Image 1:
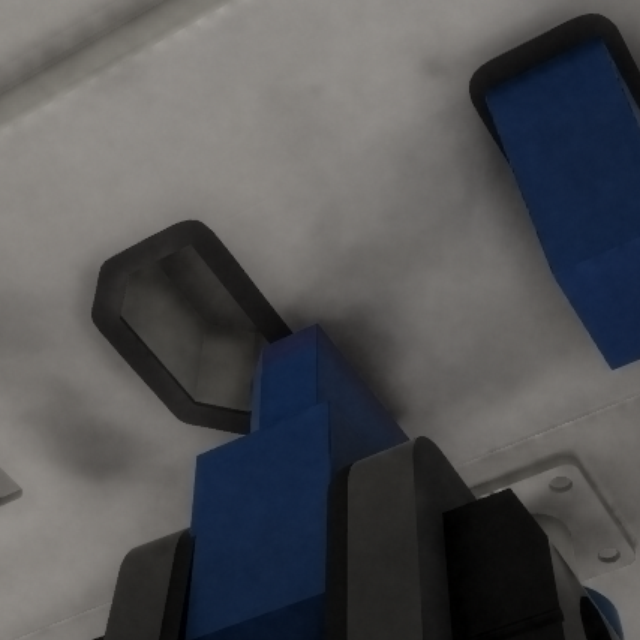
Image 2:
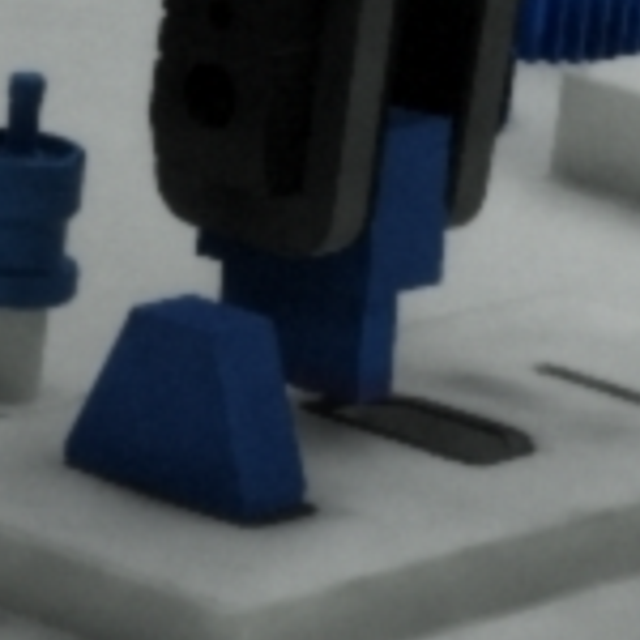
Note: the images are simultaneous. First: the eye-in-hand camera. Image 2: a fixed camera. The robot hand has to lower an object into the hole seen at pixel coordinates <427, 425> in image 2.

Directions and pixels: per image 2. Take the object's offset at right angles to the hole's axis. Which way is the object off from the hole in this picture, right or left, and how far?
Left, 11.9 mm

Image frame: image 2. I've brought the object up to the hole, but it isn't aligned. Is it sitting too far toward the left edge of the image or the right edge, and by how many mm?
The left edge, 11.9 mm

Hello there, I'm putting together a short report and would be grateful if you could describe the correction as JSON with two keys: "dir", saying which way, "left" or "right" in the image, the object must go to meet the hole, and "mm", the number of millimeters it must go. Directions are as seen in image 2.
{"dir": "right", "mm": 11.9}

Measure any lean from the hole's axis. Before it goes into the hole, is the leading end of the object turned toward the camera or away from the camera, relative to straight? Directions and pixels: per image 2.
toward

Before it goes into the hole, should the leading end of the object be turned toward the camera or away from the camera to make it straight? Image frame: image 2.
away

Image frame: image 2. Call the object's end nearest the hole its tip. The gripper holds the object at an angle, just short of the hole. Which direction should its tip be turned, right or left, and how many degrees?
Left, 2 degrees
